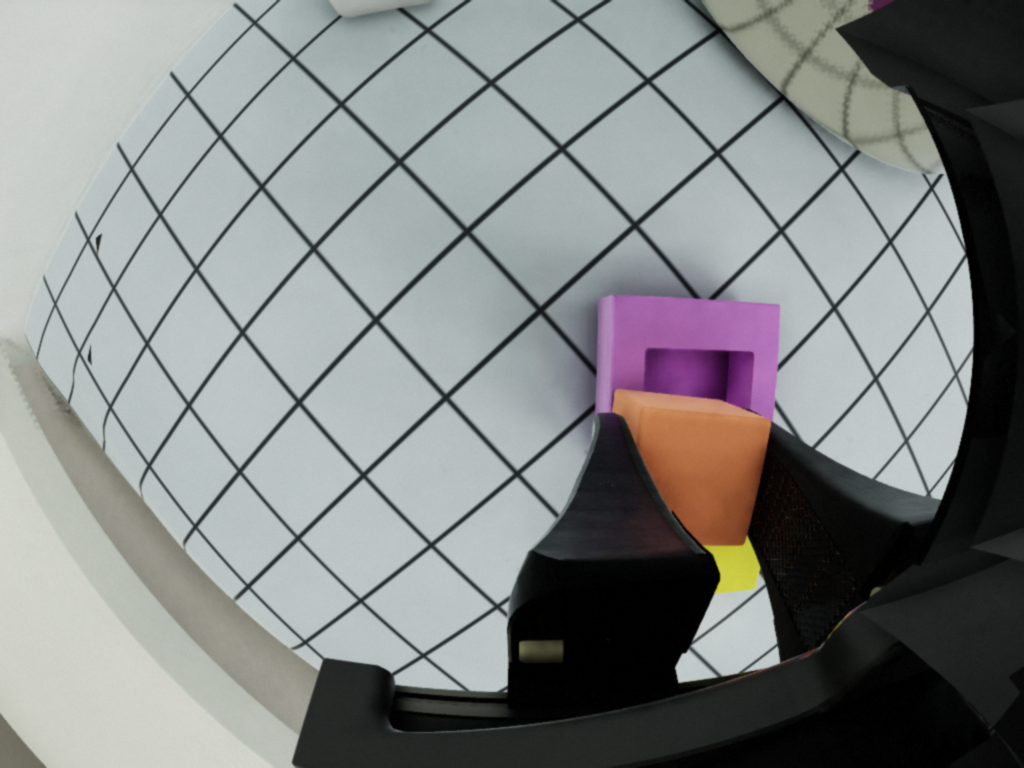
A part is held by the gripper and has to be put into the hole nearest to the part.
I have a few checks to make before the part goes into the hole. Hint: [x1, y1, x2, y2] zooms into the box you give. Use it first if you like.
[440, 280, 800, 640]
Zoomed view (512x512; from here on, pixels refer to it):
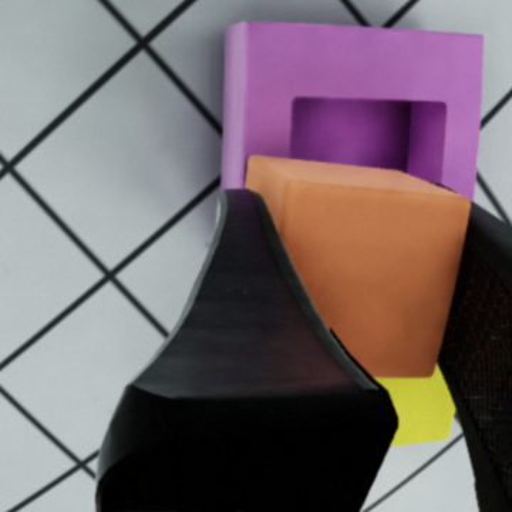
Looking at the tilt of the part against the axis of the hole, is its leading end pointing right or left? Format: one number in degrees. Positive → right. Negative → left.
-1
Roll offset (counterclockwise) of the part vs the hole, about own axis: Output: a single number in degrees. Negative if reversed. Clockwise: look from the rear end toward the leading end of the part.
-5
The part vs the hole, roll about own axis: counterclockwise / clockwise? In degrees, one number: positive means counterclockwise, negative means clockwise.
-5
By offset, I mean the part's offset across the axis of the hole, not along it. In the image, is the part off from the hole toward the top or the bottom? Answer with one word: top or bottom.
bottom
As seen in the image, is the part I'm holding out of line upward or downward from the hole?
downward
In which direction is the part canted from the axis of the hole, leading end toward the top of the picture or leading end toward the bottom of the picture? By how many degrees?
Down, 1°
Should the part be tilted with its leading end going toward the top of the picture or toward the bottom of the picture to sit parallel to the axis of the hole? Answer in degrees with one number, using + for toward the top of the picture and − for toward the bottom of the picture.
+1
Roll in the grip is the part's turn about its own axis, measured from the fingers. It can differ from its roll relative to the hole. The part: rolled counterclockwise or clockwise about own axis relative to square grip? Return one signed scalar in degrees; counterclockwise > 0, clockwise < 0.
-6
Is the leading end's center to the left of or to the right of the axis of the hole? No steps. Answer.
Left
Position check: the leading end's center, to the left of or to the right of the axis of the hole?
Left
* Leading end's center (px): [315, 239]
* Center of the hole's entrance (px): [368, 180]
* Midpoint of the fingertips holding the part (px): [333, 227]
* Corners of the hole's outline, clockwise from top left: [292, 96], [447, 101], [433, 257], [282, 260]
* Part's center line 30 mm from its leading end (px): [362, 282]
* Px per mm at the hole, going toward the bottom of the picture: 4.6
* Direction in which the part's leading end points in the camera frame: [0.03, -0.11, 0.99]
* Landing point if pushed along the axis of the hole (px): [314, 238]
